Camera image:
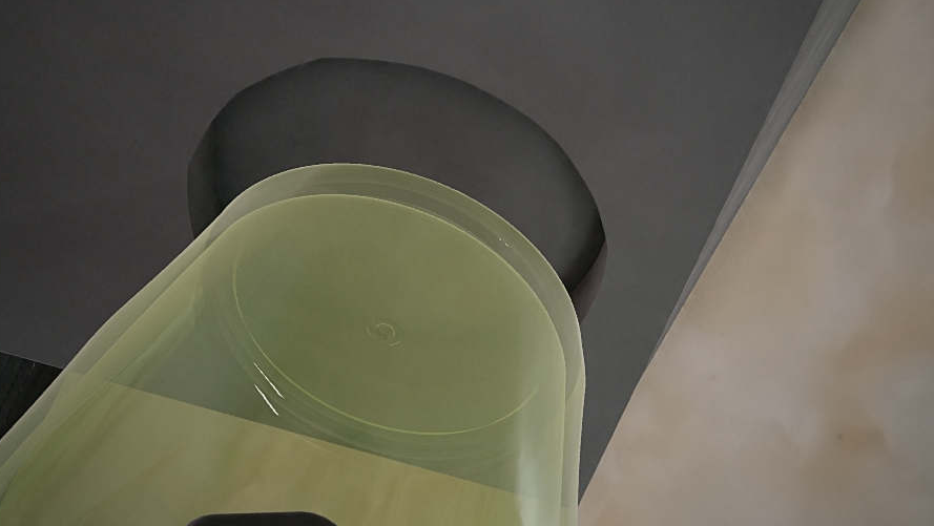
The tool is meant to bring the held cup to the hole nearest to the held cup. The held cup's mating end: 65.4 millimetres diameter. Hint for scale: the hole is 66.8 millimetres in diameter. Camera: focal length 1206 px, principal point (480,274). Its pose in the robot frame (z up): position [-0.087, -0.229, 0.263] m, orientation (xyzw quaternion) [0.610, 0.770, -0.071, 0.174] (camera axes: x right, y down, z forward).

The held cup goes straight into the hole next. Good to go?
No. Tilt the held cup's back end 4° right, pivoting on its leading end. Shift the held cup 3.6 mm left and 9.5 mm to the near side. Then guide it straight in.
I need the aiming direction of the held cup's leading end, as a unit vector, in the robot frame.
[-0.54, -0.18, -0.83]
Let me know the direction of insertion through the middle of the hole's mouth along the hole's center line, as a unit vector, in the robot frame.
[-0.54, -0.25, -0.80]
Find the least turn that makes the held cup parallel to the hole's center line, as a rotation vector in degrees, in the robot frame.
[-4, 1, 2]
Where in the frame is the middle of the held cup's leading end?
(391,317)
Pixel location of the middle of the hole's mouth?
(392,241)
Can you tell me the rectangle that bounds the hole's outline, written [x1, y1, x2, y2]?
[188, 57, 604, 387]
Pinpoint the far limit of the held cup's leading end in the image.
(353,431)
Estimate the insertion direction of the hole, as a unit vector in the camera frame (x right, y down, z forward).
[0.16, -0.66, 0.73]
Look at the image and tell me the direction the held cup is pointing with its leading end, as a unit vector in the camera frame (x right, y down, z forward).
[0.24, -0.64, 0.73]
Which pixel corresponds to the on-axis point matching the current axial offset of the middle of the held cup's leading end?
(382,269)
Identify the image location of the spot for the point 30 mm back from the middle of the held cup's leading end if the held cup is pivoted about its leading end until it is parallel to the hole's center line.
(345,464)
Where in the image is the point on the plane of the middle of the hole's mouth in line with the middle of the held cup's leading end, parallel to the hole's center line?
(400,288)
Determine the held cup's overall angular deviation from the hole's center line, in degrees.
4°
